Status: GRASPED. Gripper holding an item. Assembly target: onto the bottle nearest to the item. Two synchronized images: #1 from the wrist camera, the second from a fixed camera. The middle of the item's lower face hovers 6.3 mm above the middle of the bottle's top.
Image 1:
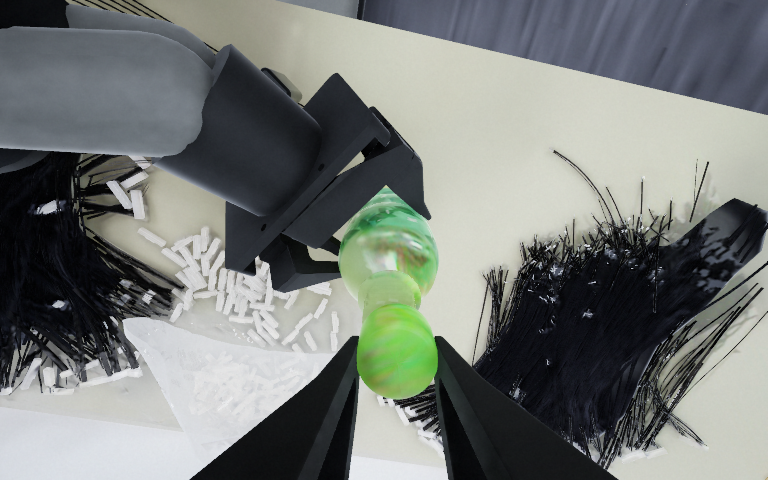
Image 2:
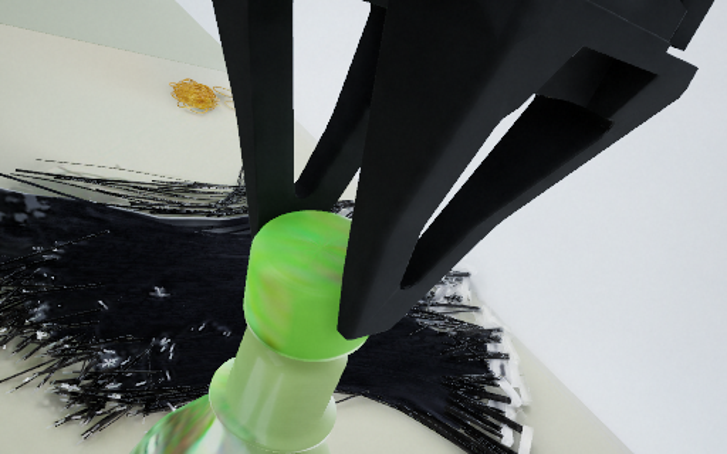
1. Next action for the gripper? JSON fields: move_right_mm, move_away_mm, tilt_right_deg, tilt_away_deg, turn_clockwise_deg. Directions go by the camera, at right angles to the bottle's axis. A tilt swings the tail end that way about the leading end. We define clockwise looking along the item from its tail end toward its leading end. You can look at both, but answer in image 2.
{"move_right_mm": 0.2, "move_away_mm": -3.8, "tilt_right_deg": 9, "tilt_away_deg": 12, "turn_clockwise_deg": 0}
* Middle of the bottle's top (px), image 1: (389, 322)
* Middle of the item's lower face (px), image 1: (396, 337)
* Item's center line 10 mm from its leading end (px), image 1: (396, 349)
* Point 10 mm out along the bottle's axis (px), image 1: (390, 338)
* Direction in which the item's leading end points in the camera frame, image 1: [0.02, -0.12, 0.99]
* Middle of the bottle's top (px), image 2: (297, 342)
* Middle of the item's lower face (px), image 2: (309, 312)
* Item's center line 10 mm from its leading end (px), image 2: (315, 280)
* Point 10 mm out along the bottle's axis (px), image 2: (312, 308)
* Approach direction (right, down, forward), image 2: [-0.36, 0.84, 0.40]
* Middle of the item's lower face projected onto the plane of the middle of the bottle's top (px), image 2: (300, 333)
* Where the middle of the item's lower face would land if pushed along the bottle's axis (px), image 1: (395, 327)
